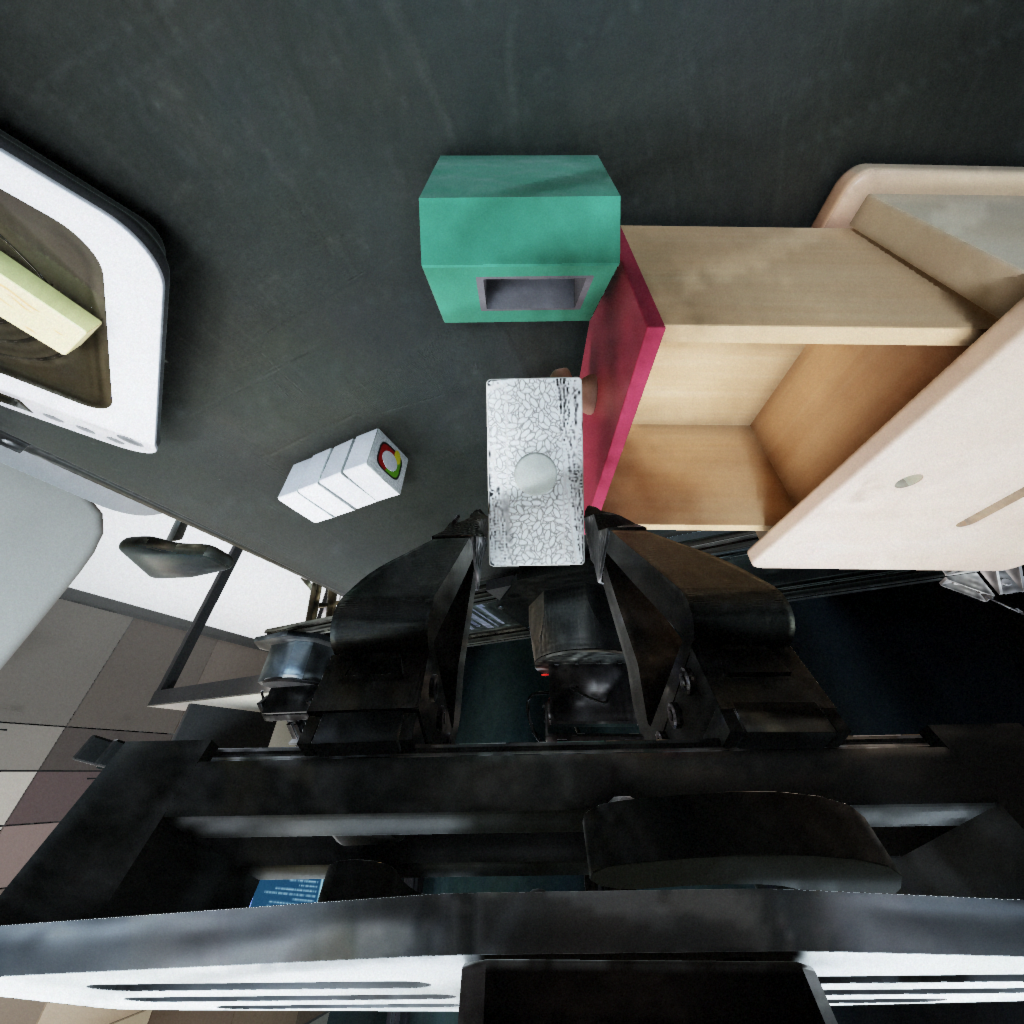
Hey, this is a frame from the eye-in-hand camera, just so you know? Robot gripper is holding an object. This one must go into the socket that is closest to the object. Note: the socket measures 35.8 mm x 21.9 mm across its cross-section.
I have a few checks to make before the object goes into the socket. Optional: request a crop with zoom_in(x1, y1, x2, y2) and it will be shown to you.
zoom_in(330, 200, 730, 600)
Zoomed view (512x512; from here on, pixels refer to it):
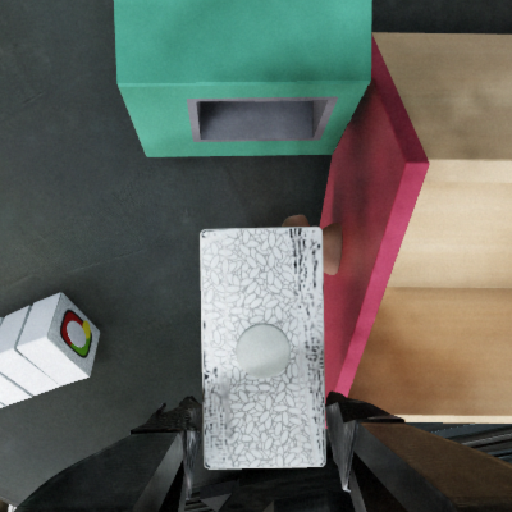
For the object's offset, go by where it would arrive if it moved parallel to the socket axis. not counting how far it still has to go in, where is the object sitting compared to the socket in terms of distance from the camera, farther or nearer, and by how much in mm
farther, 2.4 mm
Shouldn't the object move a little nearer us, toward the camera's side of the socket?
Yes
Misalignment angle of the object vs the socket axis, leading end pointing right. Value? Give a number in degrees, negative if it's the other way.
0
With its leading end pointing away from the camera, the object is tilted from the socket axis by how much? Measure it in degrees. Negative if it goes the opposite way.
0
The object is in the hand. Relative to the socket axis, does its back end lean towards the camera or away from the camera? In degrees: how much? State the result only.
0°
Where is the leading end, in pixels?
(259, 236)
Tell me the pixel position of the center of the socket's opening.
(259, 121)
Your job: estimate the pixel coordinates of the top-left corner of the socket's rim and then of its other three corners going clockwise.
(196, 101), (328, 99), (313, 138), (200, 139)
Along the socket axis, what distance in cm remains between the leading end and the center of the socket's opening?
3.23 cm
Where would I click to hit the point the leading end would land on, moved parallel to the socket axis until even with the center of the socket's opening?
(257, 125)
